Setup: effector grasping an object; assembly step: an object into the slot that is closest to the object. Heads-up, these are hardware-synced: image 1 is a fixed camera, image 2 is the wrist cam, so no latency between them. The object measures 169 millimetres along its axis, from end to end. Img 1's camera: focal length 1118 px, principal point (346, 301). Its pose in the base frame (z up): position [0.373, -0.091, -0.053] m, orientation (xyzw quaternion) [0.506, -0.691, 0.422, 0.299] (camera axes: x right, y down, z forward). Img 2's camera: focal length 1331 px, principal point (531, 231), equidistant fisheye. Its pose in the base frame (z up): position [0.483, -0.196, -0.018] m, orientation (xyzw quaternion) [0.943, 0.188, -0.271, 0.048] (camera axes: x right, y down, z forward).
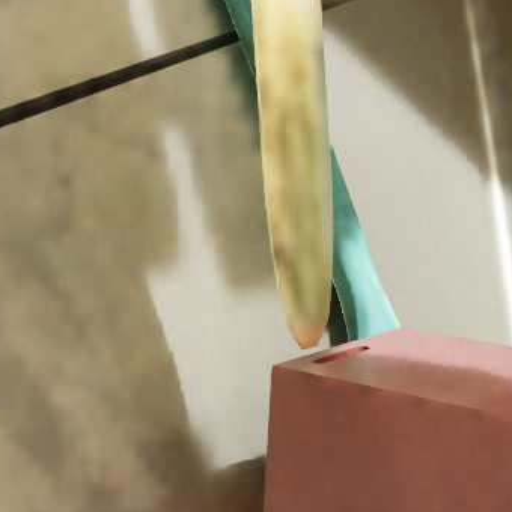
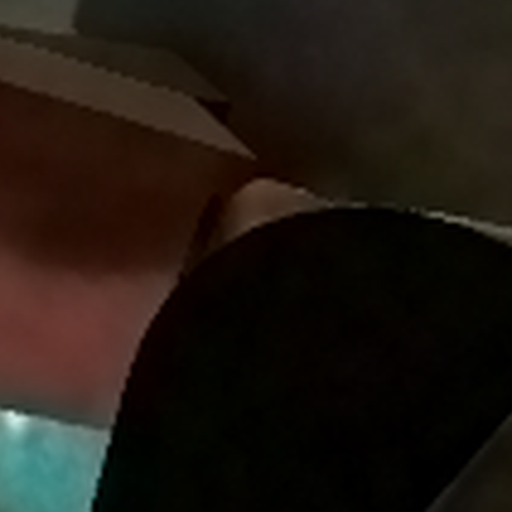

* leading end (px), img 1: (309, 348)
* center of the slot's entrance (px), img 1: (341, 354)
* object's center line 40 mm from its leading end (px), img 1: (295, 81)
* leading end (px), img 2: (230, 205)
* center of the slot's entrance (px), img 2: (196, 250)
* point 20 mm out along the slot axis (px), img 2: (244, 311)
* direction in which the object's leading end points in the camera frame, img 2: [-0.60, -0.42, 0.68]
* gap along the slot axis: 2.0 mm
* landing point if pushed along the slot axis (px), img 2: (226, 201)
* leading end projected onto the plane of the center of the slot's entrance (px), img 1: (308, 360)

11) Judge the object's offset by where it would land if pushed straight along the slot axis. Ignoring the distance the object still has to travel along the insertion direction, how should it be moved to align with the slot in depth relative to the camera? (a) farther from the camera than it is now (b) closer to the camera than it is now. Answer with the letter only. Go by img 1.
a

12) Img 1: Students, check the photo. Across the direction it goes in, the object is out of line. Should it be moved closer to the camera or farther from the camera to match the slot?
Farther

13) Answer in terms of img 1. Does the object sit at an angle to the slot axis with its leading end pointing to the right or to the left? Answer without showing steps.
right

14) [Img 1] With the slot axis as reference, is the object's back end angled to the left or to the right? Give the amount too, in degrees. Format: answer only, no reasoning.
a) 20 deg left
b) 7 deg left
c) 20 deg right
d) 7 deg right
b

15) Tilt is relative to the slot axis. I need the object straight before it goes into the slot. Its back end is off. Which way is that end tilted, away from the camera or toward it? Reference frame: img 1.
Away from the camera.

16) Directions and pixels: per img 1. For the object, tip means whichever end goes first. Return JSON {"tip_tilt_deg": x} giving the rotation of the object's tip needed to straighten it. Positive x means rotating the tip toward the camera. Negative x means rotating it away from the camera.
{"tip_tilt_deg": -8}

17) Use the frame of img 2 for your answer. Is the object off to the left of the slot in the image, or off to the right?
It's off to the right.

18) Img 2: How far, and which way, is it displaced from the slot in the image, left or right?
4.6 mm right

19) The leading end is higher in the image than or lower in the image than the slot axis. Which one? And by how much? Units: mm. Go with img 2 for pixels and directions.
higher, 6.0 mm

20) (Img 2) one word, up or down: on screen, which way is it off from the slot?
up
